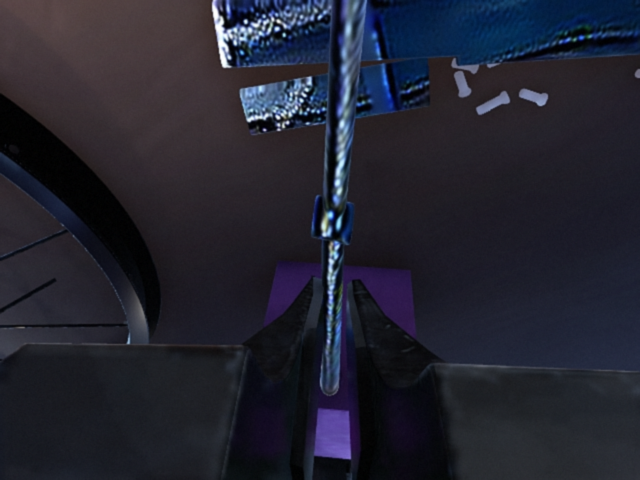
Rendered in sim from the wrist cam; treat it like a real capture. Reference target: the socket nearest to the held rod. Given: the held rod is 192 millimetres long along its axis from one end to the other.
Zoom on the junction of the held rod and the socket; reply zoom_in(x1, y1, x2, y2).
zoom_in(290, 340, 400, 450)
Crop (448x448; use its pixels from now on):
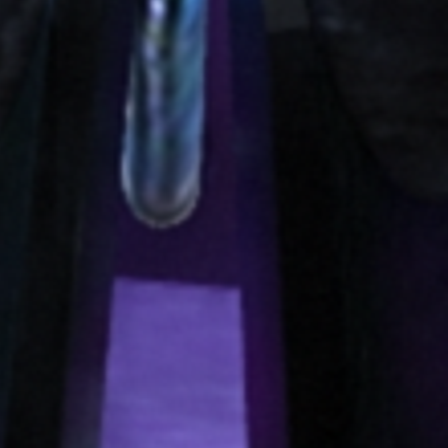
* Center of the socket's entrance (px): (165, 156)
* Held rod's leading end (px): (161, 185)
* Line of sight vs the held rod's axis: 28°
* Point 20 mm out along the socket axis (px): (171, 55)
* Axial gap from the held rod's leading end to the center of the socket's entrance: 0.5 cm
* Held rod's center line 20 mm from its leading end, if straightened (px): (167, 82)
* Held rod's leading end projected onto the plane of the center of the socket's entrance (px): (160, 211)

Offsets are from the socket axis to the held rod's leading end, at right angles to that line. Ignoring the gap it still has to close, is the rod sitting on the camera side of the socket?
Yes
